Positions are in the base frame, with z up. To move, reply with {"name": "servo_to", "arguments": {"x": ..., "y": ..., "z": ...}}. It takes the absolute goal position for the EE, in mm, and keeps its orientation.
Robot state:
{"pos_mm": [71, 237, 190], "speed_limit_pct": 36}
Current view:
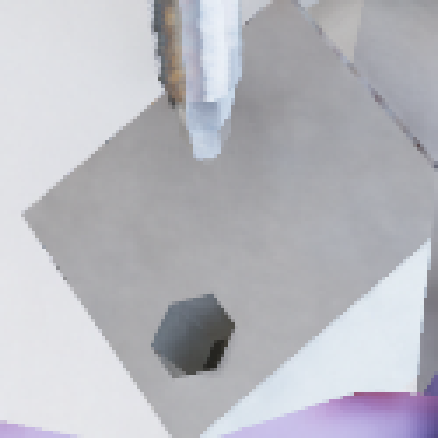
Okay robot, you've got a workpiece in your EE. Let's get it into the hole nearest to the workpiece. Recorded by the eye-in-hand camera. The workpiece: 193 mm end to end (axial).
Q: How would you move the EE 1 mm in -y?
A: {"name": "servo_to", "arguments": {"x": 71, "y": 236, "z": 190}}

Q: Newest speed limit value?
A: 36%
